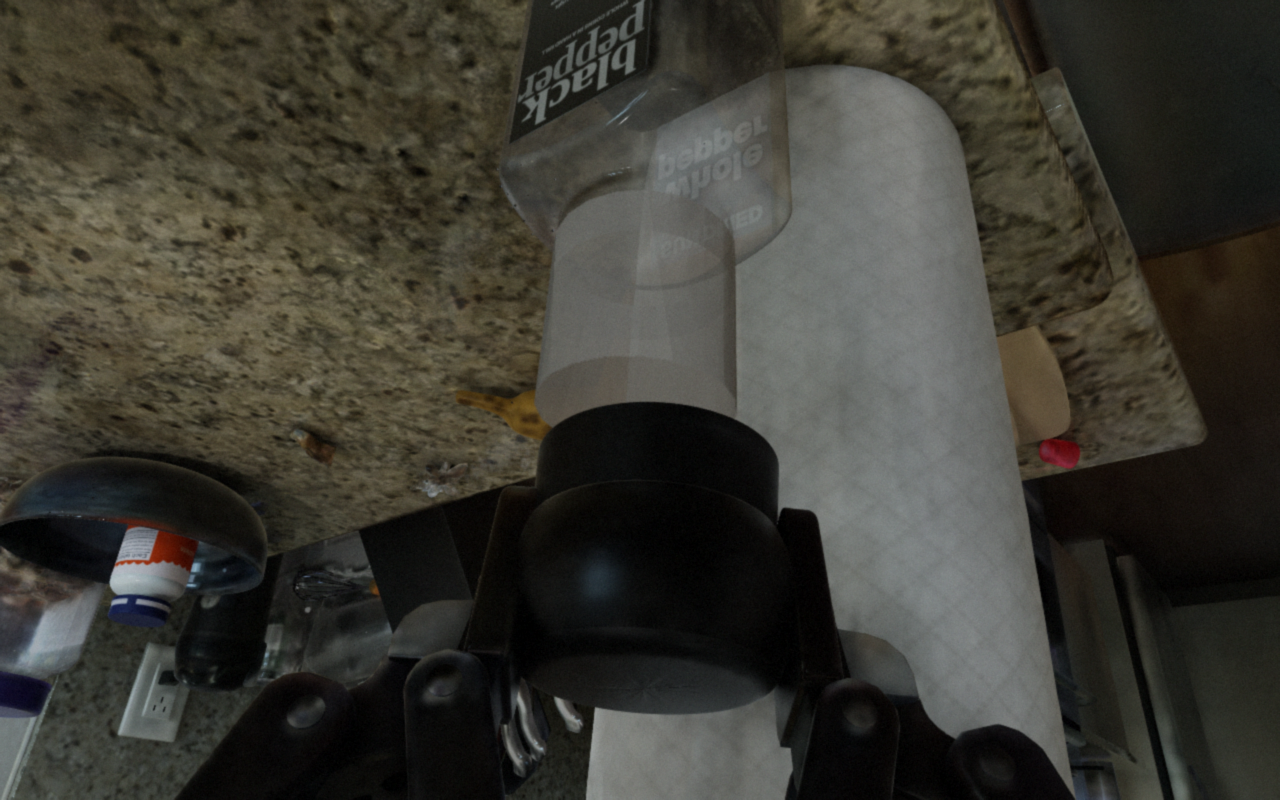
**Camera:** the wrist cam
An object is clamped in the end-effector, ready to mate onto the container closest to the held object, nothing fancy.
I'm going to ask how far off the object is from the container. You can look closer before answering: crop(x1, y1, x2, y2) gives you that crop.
crop(430, 300, 930, 800)
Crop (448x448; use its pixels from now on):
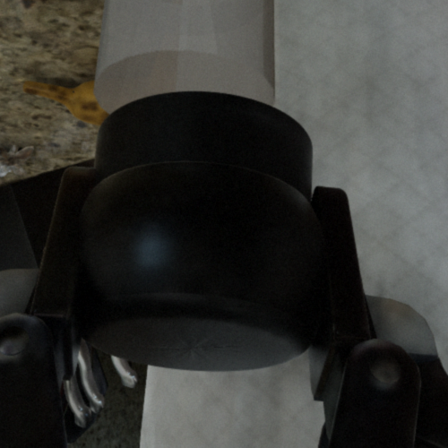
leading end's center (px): [204, 148]
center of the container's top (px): [183, 98]
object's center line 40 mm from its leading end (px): [192, 330]
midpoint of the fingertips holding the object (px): [200, 197]
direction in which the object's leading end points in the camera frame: [0.07, -0.84, 0.55]
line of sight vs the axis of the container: 61.7°
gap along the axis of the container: 1.25 cm
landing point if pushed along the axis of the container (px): [206, 99]

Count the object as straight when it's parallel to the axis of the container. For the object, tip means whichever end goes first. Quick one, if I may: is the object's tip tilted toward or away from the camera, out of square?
Away

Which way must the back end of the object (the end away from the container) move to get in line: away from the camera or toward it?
Away from the camera

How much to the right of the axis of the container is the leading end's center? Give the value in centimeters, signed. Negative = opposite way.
0.51

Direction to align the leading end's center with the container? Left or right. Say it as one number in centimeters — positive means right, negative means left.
-0.51

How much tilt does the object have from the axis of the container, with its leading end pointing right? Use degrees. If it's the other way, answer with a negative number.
1.3

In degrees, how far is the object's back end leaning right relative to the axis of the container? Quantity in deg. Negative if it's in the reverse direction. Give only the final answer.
-1.3
